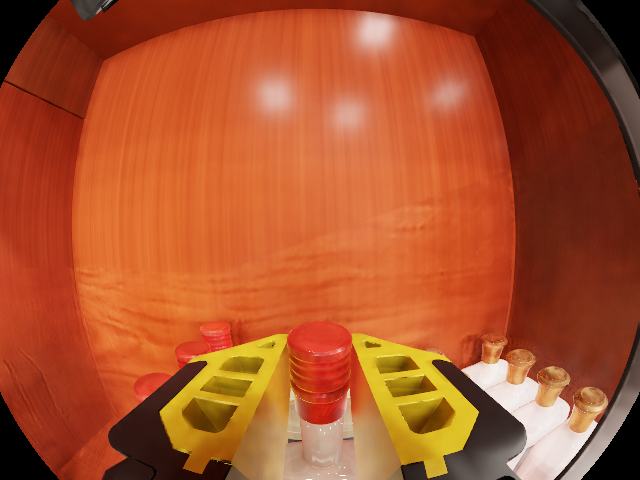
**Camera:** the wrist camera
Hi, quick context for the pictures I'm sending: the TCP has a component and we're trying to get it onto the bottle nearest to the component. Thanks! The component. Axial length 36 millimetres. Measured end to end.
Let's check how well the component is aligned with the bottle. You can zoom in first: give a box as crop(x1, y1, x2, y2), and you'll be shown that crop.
crop(250, 280, 420, 450)
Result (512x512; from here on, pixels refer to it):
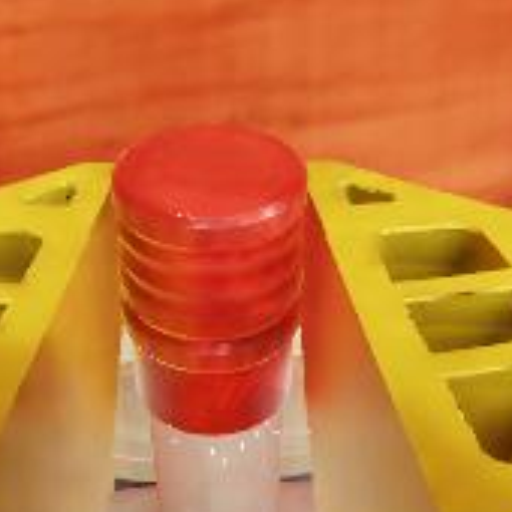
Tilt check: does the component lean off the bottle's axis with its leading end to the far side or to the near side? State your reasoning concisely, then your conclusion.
If it were straight, the component would be seen about 49° from end-on
It's seen about 42° from end-on
Its rear end leans 49 - 42 = 7° to the near side, so its leading end points to the far side
=> Far side
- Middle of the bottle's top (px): (215, 392)
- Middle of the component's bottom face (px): (213, 382)
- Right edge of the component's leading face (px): (289, 379)
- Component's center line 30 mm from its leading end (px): (210, 212)
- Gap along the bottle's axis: 1.5 mm
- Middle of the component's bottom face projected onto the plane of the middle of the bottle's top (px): (213, 390)
